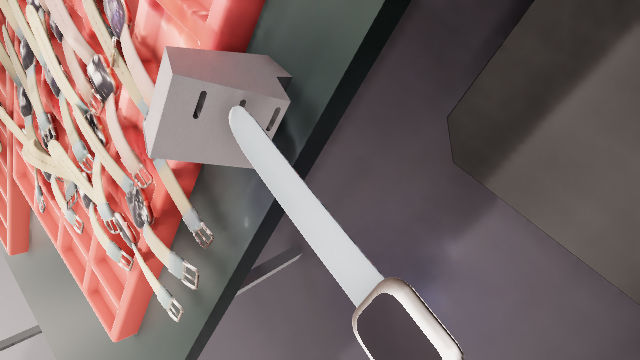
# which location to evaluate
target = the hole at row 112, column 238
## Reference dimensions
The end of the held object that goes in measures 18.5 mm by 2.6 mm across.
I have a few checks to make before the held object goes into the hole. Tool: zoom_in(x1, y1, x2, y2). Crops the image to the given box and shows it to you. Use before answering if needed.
zoom_in(200, 60, 320, 180)
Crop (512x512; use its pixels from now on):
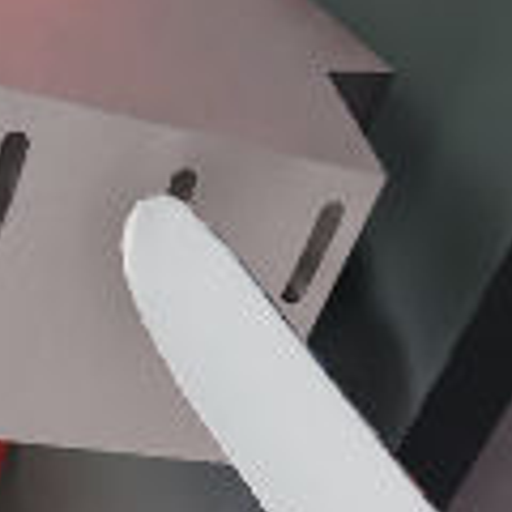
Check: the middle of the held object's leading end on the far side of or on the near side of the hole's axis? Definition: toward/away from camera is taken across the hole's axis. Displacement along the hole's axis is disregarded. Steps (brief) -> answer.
Leading end at (134, 219), hole at (166, 225)
Gap along the axis ≈ 6.8 mm
Pushed straight in, it lands at (123, 191)
Its miss has a component of 46.9 px to the near side
Scale that way ≈ 5.77 px/mm
Offset = 46.9 / 5.77 = 8.1 mm
=> near side
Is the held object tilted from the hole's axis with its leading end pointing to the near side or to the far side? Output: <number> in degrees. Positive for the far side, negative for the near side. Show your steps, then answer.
Leading end at (134, 219)
50 mm back along its center line: (308, 454)
If it were straight, that would be at (233, 464)
The difference has a component of 24.1 px to the far side
At about 5.69 px/mm, that's 24.1 / 5.69 = 4.2 mm
Its tail end leans asin(4.2 / 50) = 5° that way, so its leading end points to the near side
=> -5
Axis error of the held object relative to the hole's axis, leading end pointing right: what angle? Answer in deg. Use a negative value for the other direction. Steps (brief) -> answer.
Leading end at (134, 219)
50 mm back along its center line: (308, 454)
If it were straight, that would be at (233, 464)
The difference has a component of 73.5 px right
At about 8.38 px/mm, that's 73.5 / 8.38 = 8.8 mm
Its tail end leans asin(8.8 / 50) = 10° that way, so its leading end points left
=> -10
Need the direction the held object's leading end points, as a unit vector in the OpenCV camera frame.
[-0.55, -0.67, 0.51]
